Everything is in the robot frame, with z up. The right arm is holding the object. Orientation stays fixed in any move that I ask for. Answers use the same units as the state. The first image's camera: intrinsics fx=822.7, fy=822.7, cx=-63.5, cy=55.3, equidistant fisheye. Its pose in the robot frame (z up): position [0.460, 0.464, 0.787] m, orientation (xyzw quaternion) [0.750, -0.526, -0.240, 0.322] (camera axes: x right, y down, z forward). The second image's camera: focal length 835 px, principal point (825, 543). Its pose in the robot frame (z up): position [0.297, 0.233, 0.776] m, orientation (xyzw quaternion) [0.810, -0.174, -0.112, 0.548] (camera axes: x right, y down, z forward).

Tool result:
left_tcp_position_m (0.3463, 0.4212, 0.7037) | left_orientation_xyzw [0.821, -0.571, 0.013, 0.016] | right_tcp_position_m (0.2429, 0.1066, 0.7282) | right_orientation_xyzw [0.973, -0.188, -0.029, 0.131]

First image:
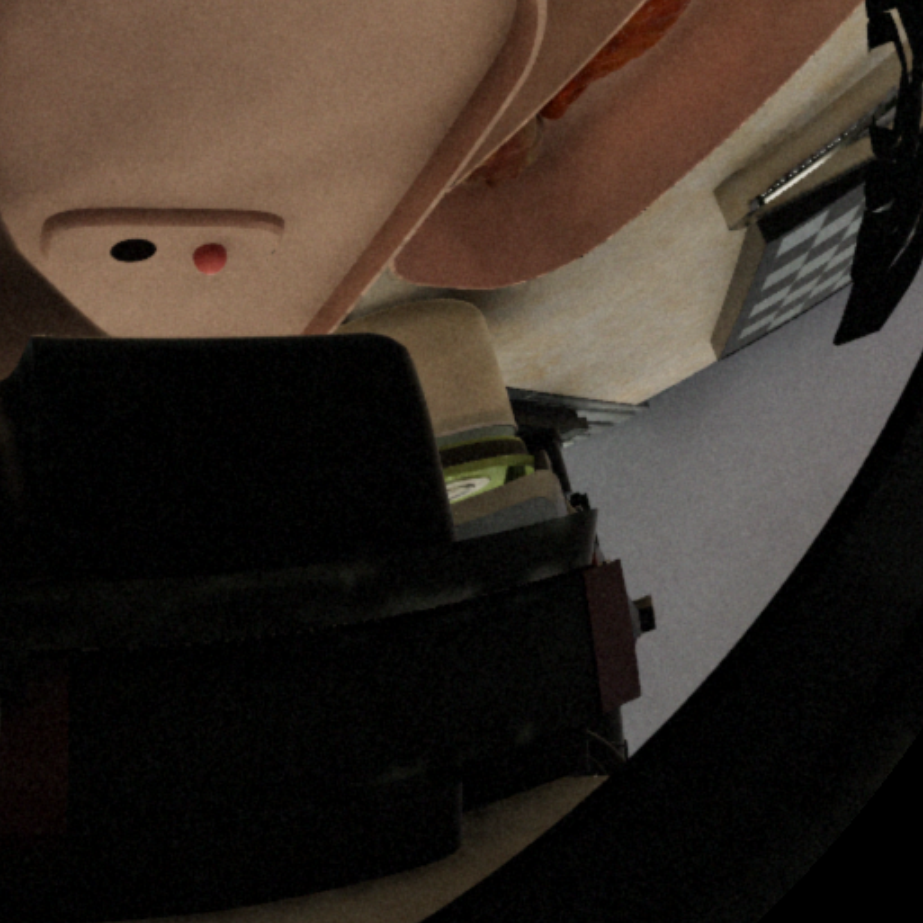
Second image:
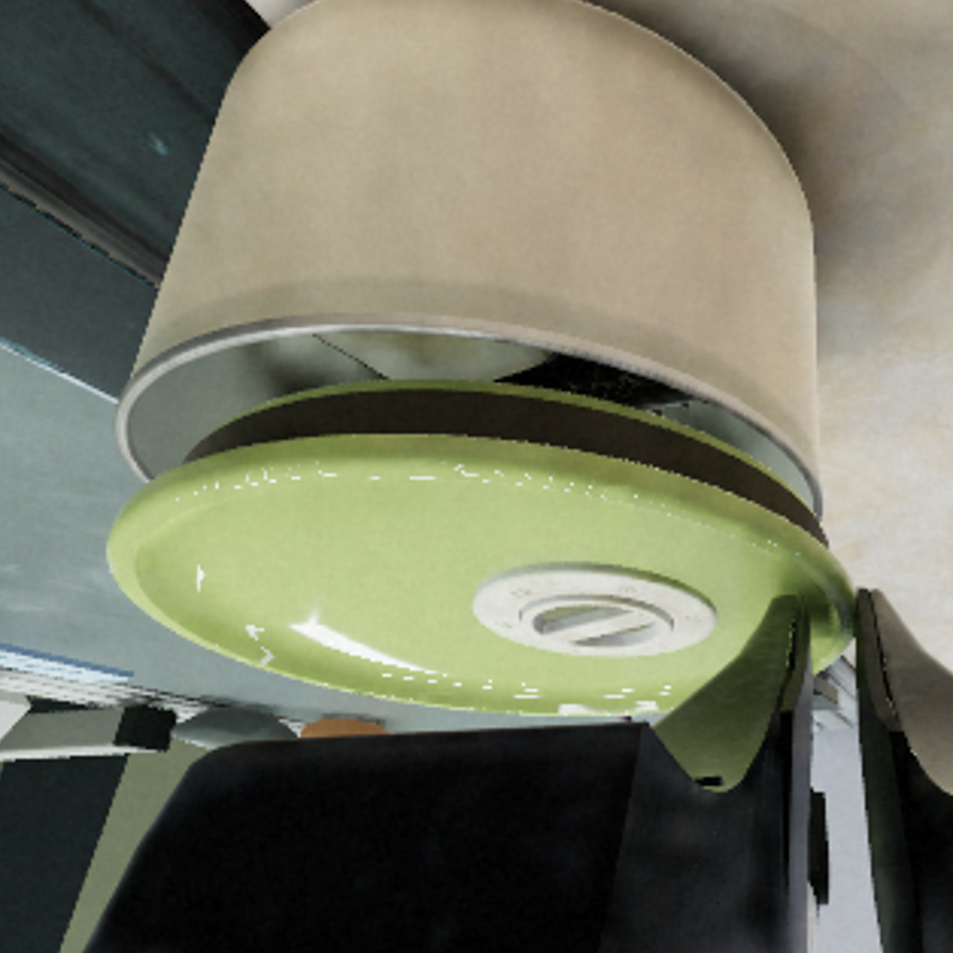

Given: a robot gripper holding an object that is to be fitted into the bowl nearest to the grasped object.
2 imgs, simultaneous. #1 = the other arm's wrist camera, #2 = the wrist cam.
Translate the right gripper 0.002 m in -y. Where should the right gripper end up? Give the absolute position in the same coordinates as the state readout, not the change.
(0.2429, 0.1046, 0.7282)
